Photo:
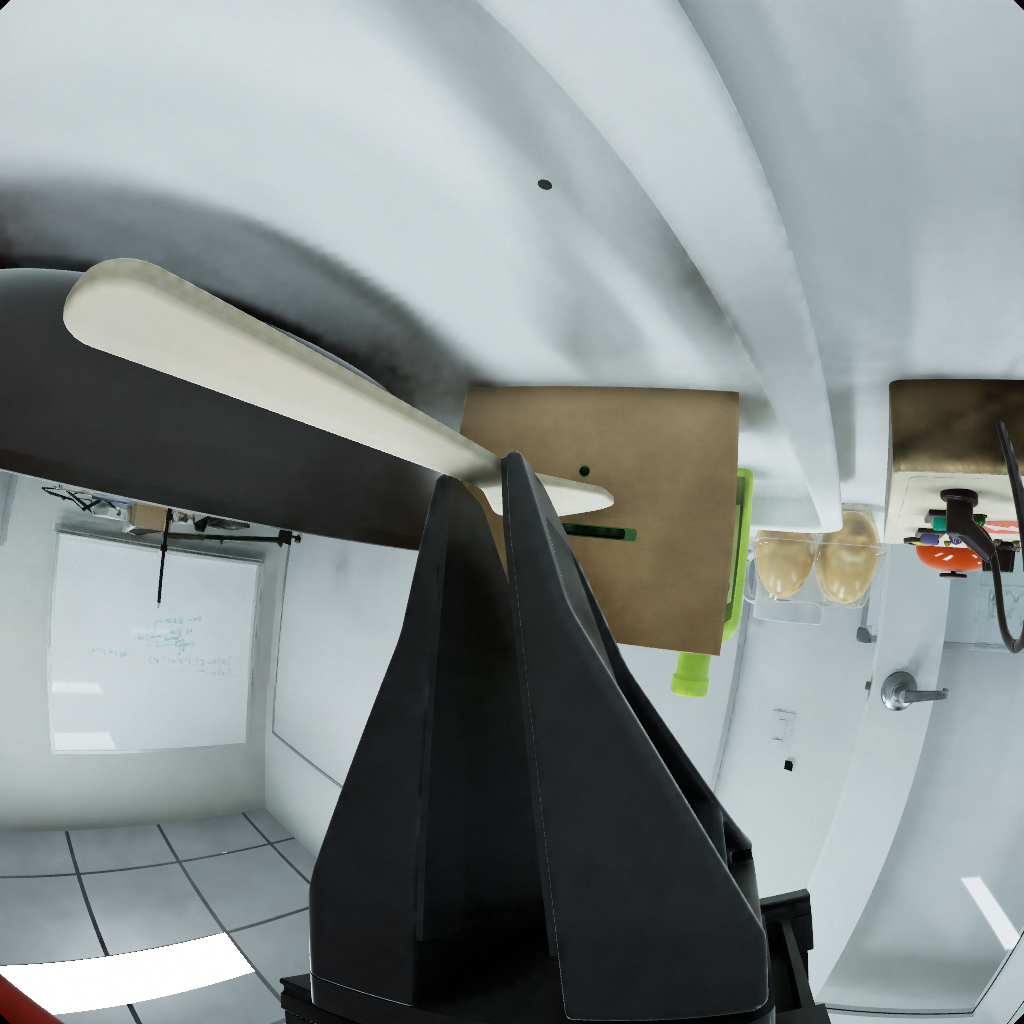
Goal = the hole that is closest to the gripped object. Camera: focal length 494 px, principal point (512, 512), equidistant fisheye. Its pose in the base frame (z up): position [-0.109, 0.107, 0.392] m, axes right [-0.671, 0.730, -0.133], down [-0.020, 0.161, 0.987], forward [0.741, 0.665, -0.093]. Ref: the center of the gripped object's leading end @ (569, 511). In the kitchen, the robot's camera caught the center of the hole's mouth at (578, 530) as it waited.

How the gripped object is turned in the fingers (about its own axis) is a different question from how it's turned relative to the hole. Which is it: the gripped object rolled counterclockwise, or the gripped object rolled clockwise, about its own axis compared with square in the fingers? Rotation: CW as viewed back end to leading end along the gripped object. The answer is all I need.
clockwise
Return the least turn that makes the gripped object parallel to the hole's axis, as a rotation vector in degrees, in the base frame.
[1, -1, 1]
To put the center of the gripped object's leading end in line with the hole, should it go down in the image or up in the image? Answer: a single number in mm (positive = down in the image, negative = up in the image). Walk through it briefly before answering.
Leading end at (569, 511), hole at (578, 530)
Gap along the axis ≈ 12.1 mm
Pushed straight in, it lands at (579, 516)
Its miss has a component of 13.6 px up in the image
Scale that way ≈ 3.23 px/mm
Offset = 13.6 / 3.23 = 4.2 mm
Answer: 4.2
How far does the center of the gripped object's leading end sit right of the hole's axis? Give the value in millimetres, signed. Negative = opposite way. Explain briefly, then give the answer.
Leading end at (569, 511), hole at (578, 530)
Gap along the axis ≈ 12.1 mm
Pushed straight in, it lands at (579, 516)
Its miss has a component of 1.1 px right
Scale that way ≈ 3.17 px/mm
Offset = 1.1 / 3.17 = 0.3 mm
Answer: 0.3
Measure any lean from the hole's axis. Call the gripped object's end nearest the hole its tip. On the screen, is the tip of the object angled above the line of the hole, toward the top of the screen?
Yes
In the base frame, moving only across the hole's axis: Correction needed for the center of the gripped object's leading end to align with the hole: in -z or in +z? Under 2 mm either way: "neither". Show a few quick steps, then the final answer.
Move right ≈ -0.3 mm, along [-0.88, 0.45, -0.14]
Move down in the image ≈ 4.2 mm, along [-0.13, 0.06, 0.99]
z: -0.3 × -0.14 + 4.2 × 0.99 = 4.2 mm
Answer: +z
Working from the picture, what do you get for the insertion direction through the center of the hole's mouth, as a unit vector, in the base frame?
[0.45, 0.89, 0.00]
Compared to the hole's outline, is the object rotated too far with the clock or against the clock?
against
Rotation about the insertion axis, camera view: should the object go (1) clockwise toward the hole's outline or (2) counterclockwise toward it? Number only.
1
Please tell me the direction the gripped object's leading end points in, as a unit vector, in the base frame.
[0.46, 0.89, -0.03]
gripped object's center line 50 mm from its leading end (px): (507, 482)
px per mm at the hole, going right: 3.2
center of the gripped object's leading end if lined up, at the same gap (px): (568, 525)
